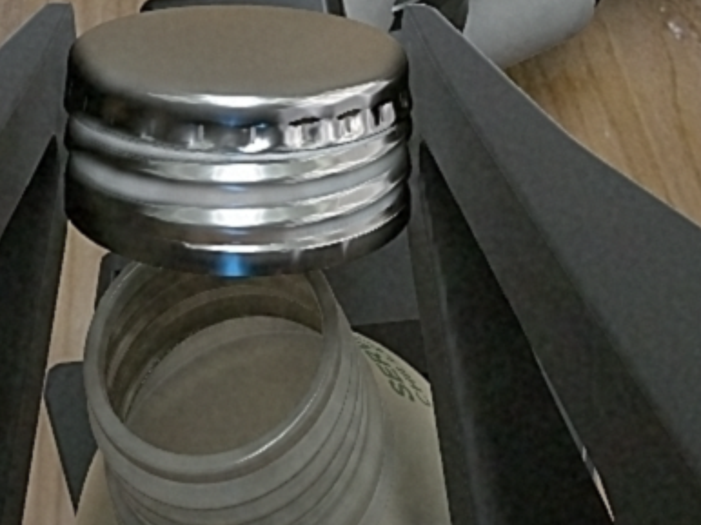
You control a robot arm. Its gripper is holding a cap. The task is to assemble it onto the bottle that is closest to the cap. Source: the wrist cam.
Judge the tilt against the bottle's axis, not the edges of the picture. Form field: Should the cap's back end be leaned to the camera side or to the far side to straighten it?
The back end should be leaned 24° to the camera side.
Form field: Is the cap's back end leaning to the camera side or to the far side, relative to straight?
The back end leans 24° to the far side.
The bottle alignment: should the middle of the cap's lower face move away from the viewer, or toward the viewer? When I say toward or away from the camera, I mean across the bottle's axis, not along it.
Away
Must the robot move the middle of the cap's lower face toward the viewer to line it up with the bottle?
No
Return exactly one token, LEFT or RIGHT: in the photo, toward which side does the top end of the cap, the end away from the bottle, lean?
RIGHT
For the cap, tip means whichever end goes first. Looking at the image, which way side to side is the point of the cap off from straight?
Left
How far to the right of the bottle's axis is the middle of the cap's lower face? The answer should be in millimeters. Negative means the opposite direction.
8.4
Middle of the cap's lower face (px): x=236, y=191
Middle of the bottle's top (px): x=208, y=333
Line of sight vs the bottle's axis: 35°
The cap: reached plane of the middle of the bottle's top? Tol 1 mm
No
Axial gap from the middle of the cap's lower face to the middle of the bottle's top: 25.8 mm
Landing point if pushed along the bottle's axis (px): x=278, y=328
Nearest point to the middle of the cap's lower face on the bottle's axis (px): x=159, y=197
